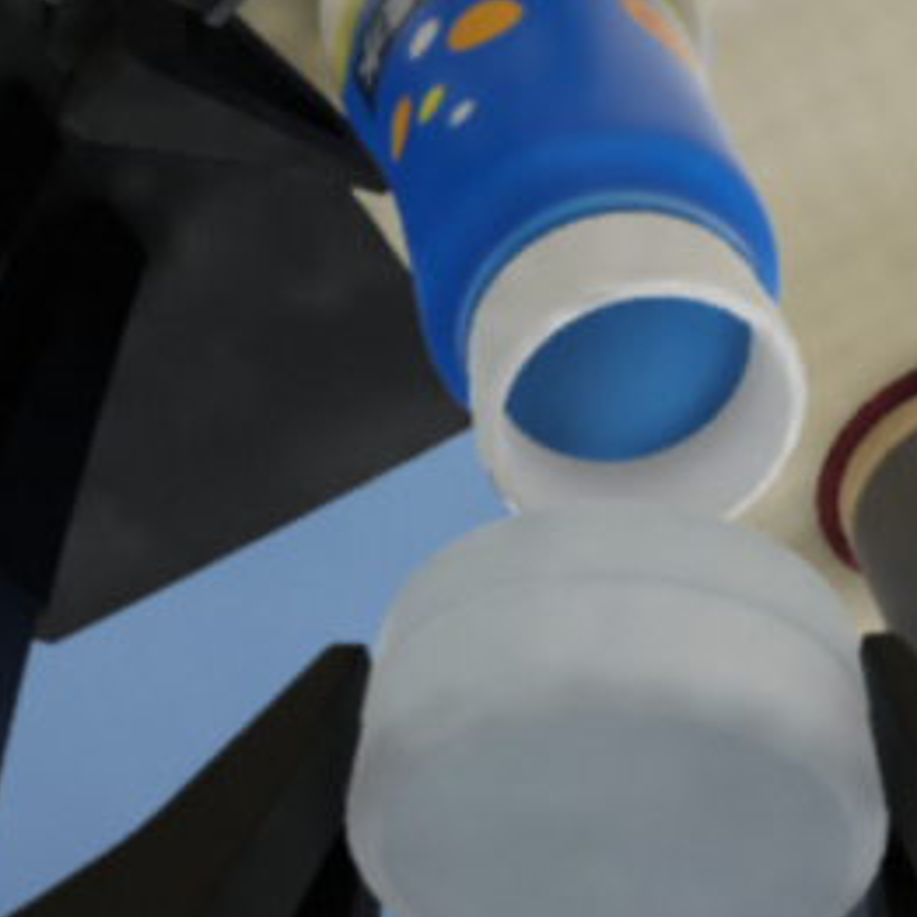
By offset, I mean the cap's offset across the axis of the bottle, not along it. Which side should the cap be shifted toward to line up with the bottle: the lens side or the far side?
the lens side
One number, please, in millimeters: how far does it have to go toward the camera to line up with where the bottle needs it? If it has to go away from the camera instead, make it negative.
+2.7 mm
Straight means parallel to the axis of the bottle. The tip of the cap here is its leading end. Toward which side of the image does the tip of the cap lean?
Right
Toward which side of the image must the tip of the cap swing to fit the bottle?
Left
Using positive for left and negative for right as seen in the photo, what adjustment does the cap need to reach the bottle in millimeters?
-9.5 mm
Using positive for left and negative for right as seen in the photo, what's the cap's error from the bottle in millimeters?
+9.5 mm
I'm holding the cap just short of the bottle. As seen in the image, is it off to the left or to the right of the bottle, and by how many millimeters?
To the left, 9.5 mm
